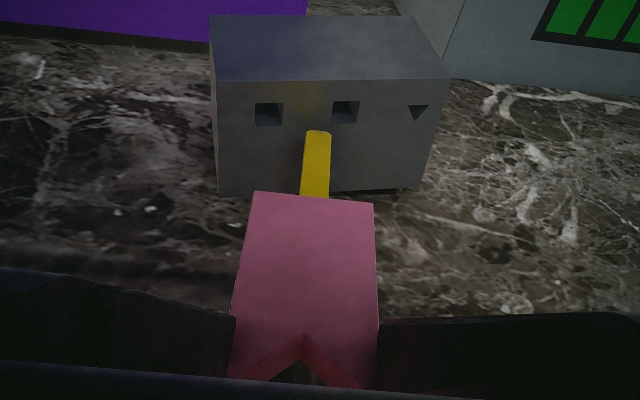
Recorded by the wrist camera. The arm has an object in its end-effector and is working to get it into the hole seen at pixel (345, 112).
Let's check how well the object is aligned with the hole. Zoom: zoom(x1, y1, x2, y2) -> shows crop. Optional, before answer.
zoom(230, 90, 390, 250)
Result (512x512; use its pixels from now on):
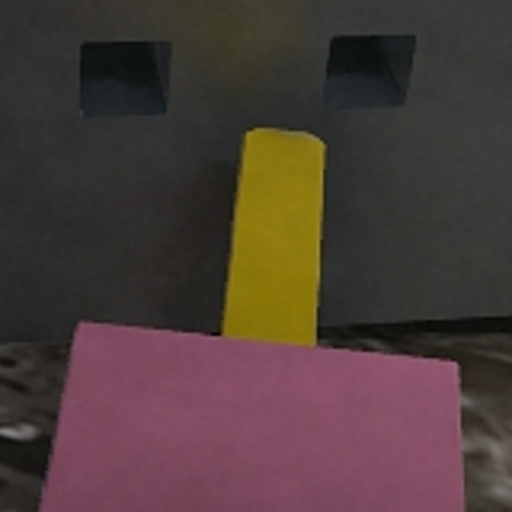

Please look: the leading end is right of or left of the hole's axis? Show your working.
Leading end at (281, 151), hole at (368, 72)
Gap along the axis ≈ 5.9 mm
Pushed straight in, it lands at (269, 111)
Its miss has a component of 106.7 px left
Scale that way ≈ 11.24 px/mm
Offset = 106.7 / 11.24 = 9.5 mm
Final answer: left

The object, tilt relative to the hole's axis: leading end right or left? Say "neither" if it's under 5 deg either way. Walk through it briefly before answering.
Leading end at (281, 151)
30 mm back along its center line: (264, 371)
If it were straight, that would be at (354, 395)
The difference has a component of 76.1 px left
At about 13.26 px/mm, that's 76.1 / 13.26 = 5.7 mm
Its rear end leans asin(5.7 / 30) = 11° that way, so its leading end points right
Final answer: right

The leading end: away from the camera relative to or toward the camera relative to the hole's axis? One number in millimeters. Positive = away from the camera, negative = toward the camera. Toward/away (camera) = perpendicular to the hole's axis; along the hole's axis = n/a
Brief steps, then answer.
Leading end at (281, 151), hole at (368, 72)
Gap along the axis ≈ 5.9 mm
Pushed straight in, it lands at (269, 111)
Its miss has a component of 4.3 px away from the camera
Scale that way ≈ 8.86 px/mm
Offset = 4.3 / 8.86 = 0.5 mm
Final answer: 0.5

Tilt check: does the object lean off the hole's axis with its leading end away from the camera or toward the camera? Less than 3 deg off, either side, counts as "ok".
away

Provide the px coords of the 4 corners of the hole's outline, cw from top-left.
(330, 36), (417, 34), (404, 106), (320, 109)

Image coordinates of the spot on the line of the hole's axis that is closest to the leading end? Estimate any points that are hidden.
(383, 112)
